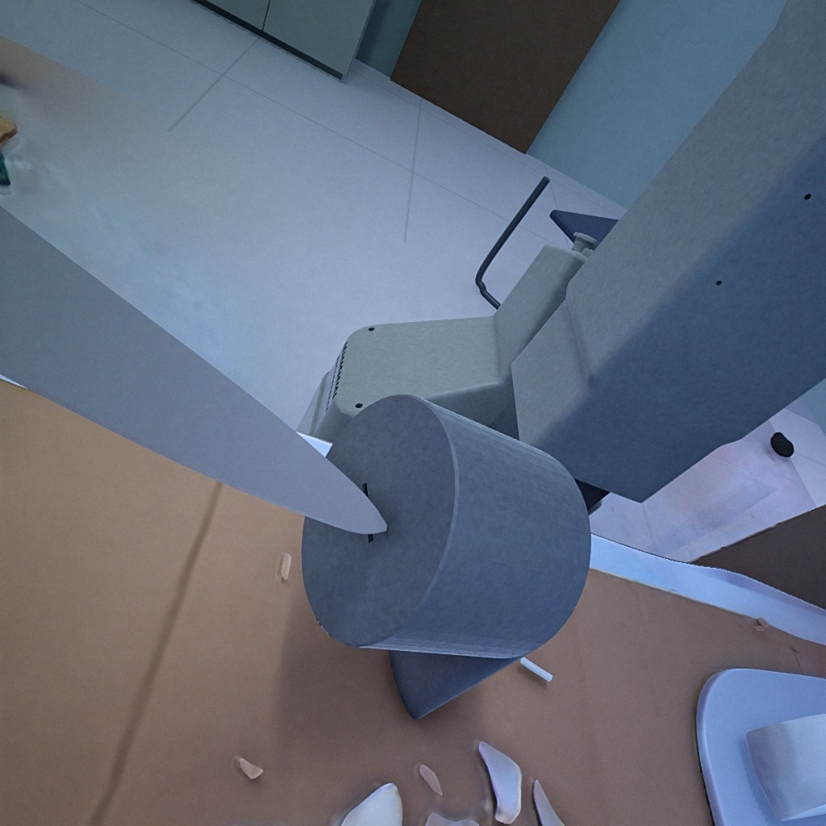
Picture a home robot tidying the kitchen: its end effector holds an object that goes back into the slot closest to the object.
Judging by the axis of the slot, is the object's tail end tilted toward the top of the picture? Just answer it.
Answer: yes
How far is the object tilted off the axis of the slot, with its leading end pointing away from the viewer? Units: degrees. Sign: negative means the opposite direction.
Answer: 18
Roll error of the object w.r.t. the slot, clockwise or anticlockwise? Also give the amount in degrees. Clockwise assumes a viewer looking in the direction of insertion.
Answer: clockwise, 1°
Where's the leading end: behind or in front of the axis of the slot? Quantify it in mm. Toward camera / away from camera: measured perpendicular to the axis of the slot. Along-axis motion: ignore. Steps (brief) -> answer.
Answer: Leading end at [385, 527], slot at [367, 511]
Gap along the axis ≈ 0.5 mm
Pushed straight in, it lands at [387, 528]
Its miss has a component of 22.9 px toward the viewer
Scale that way ≈ 2.38 px/mm
Offset = 22.9 / 2.38 = 9.6 mm
Answer: in front, 9.6 mm
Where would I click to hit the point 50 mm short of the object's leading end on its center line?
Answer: [240, 434]
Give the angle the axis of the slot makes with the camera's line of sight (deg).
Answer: 55°
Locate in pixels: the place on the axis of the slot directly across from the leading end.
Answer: [366, 511]
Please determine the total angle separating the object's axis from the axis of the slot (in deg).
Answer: 21°
